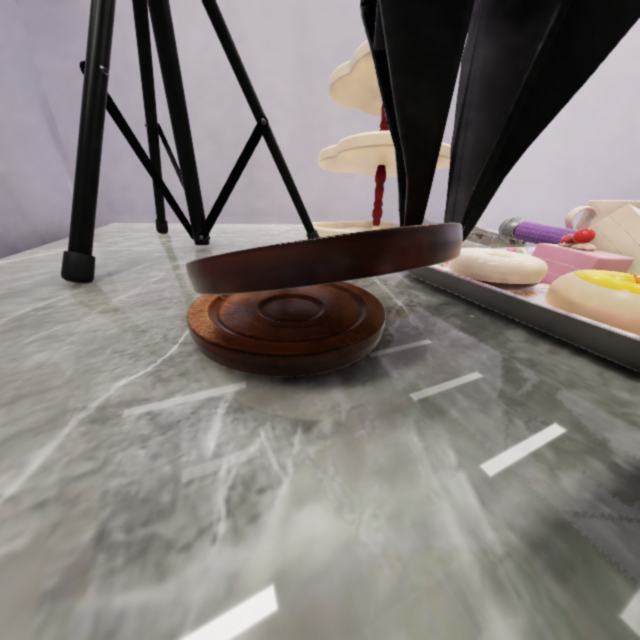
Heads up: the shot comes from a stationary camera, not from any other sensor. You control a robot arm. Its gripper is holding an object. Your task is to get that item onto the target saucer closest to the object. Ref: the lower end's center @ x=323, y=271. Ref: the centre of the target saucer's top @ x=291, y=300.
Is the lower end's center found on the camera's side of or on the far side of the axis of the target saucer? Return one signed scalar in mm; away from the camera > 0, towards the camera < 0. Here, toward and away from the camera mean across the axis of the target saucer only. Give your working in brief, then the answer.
Lower end at x=323, y=271, target saucer at x=291, y=300
Gap along the axis ≈ 24.5 mm
Pushed straight on, it lands at x=321, y=317
Its miss has a component of 15.6 px towards the camera
Scale that way ≈ 0.74 px/mm
Offset = 15.6 / 0.74 = 21.1 mm
=> -21.1

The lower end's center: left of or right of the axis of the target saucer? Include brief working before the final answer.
Lower end at x=323, y=271, target saucer at x=291, y=300
Gap along the axis ≈ 24.5 mm
Pushed straight on, it lands at x=321, y=317
Its miss has a component of 30.4 px right
Scale that way ≈ 1.77 px/mm
Offset = 30.4 / 1.77 = 17.2 mm
=> Right

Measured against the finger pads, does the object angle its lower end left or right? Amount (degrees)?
Right, 9 deg

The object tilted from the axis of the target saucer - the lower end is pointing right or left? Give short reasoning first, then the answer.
Lower end at x=323, y=271
10 mm back along its center line: x=320, y=249
If it were straight, that would be at x=324, y=250
The difference has a component of 3.7 px left
At about 2.15 px/mm, that's 3.7 / 2.15 = 1.7 mm
Its tail end leans asin(1.7 / 10) = 10° that way, so its lower end points right
=> Right

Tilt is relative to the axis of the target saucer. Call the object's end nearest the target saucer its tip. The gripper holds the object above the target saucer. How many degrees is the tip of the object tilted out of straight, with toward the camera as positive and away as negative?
+13°

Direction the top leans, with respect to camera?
Away from the camera.

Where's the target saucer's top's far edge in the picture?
x=295, y=274

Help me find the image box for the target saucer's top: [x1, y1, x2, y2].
[185, 274, 385, 356]

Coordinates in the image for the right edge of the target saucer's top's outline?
x=382, y=303

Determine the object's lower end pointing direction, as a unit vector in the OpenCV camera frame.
[0.14, 0.96, 0.26]

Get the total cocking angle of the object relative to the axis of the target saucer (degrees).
16 deg
